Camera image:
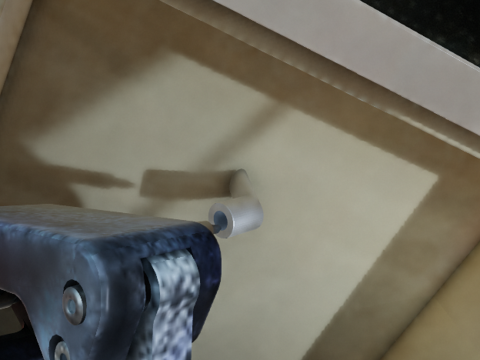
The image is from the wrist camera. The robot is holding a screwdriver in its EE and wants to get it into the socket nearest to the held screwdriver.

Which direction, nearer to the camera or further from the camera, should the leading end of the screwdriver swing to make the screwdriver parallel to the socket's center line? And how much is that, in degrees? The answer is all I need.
nearer, 9°
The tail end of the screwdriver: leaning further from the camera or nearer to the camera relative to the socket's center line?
nearer
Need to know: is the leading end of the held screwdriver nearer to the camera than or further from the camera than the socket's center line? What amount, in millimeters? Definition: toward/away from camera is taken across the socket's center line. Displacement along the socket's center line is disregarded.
nearer, 1 mm
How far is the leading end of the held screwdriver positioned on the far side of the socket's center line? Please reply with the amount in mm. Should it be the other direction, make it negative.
-1
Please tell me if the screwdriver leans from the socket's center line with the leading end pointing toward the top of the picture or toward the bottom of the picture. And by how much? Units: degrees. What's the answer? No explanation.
down, 4°
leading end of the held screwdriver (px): (220, 227)
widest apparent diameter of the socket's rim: 20 px
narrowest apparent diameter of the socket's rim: 13 px
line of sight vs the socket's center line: 48°
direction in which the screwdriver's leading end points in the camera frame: [0.67, -0.03, 0.74]
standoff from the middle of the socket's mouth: 2 mm
